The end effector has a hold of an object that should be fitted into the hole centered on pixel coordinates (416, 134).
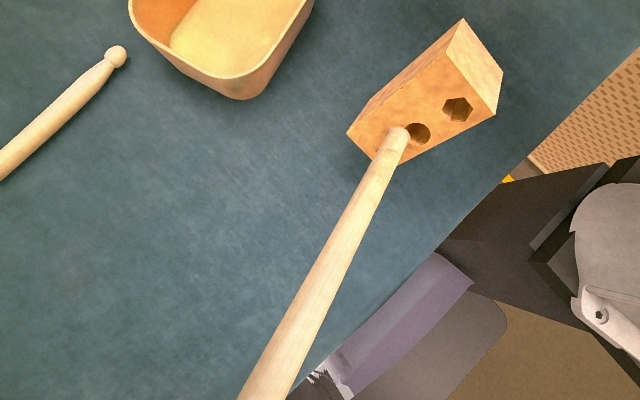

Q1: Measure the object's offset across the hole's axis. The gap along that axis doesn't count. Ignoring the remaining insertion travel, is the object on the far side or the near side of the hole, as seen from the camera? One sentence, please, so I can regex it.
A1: It is on the far side.
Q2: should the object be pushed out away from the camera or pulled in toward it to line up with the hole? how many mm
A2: pulled in toward the camera, 6.3 mm
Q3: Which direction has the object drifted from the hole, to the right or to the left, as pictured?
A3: It has drifted to the left.
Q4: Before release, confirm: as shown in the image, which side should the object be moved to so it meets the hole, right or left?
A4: Right
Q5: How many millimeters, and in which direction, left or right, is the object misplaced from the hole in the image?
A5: 10.5 mm, left
